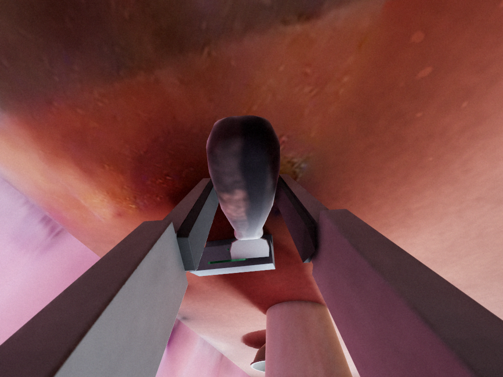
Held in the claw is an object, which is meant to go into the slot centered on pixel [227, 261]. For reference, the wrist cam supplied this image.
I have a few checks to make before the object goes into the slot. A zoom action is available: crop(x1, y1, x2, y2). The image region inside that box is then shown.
crop(120, 120, 320, 320)
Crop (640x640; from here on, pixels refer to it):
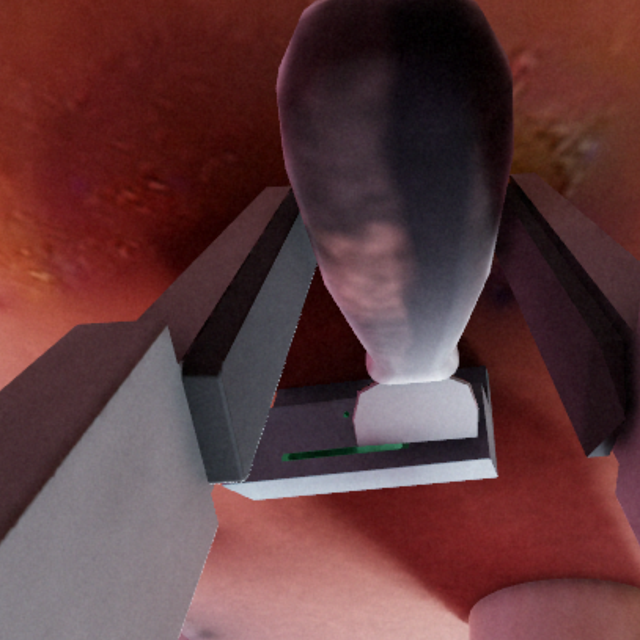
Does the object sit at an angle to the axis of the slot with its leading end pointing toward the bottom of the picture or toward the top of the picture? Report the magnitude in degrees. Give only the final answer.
up, 4°
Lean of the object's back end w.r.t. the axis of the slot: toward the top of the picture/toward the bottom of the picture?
down
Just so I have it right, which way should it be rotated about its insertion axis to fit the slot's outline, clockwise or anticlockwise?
Clockwise
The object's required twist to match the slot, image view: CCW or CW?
CW
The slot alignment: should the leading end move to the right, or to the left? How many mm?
left, 34.0 mm
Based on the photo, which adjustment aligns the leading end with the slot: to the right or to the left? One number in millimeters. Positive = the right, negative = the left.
-34.0
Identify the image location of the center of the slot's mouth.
(344, 451)
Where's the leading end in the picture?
(417, 440)
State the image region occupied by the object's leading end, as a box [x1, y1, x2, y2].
[356, 435, 477, 446]
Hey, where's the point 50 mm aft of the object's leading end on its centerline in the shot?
(415, 405)
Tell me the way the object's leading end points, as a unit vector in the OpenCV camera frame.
[0.01, 0.59, 0.81]
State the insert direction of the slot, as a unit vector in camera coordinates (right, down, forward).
[0.21, 0.62, 0.75]
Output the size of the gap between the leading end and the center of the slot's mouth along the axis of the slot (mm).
7.2 mm
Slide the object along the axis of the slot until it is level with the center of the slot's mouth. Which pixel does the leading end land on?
(421, 445)
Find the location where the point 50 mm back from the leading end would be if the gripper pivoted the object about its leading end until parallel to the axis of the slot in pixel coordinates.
(385, 396)
